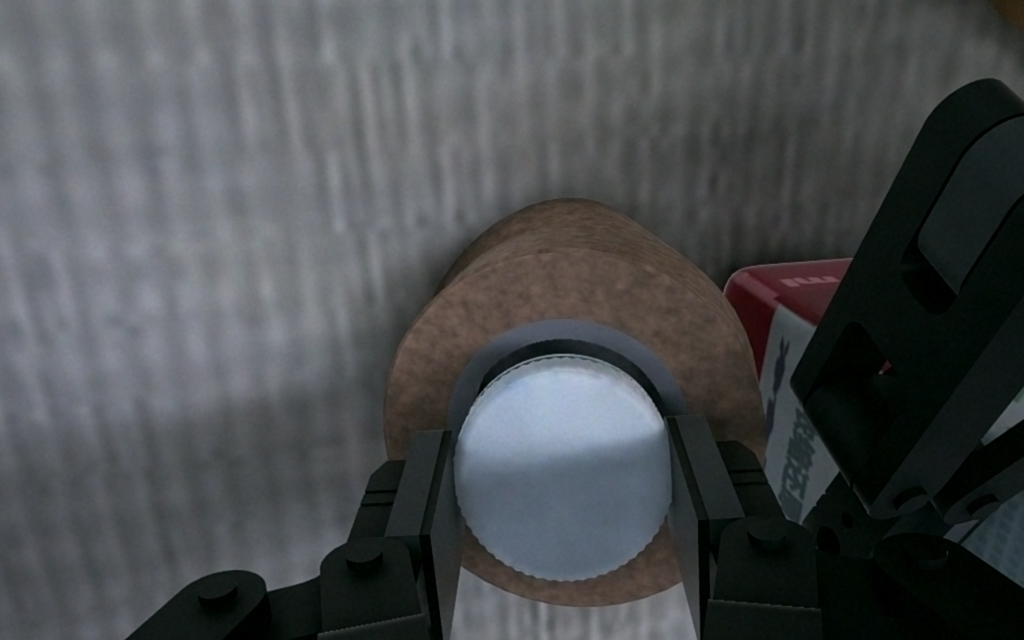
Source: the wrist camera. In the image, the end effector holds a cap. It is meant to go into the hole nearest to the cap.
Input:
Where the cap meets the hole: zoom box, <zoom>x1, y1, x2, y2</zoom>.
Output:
<zoom>430, 270, 800, 640</zoom>
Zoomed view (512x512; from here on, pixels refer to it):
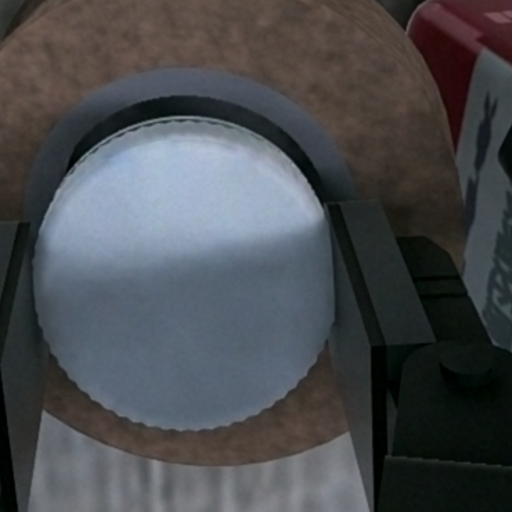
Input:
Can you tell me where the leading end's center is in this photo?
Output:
[185, 258]
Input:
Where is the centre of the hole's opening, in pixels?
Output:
[189, 232]
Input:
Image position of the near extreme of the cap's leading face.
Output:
[227, 120]
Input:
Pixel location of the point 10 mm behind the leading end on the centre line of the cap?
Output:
[185, 279]
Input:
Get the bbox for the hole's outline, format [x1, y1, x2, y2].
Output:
[50, 95, 333, 362]
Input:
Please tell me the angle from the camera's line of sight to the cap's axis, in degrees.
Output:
15
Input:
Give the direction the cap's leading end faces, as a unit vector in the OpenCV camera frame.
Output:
[0.05, -0.12, 0.99]
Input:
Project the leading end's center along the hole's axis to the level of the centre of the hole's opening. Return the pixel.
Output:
[193, 232]
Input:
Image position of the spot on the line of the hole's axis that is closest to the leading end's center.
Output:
[181, 258]
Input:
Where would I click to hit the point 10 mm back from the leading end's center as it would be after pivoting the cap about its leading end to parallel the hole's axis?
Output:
[175, 290]
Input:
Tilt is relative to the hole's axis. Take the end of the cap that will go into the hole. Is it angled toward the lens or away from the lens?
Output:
Away from the lens
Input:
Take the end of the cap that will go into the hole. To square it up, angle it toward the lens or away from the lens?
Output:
Toward the lens
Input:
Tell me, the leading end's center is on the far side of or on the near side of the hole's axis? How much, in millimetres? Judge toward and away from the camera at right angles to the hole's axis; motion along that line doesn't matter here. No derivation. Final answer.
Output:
0 mm
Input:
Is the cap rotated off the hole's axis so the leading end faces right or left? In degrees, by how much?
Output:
5 degrees left
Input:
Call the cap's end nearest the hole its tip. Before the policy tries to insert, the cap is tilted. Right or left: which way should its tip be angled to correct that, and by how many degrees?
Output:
Right, 5 degrees
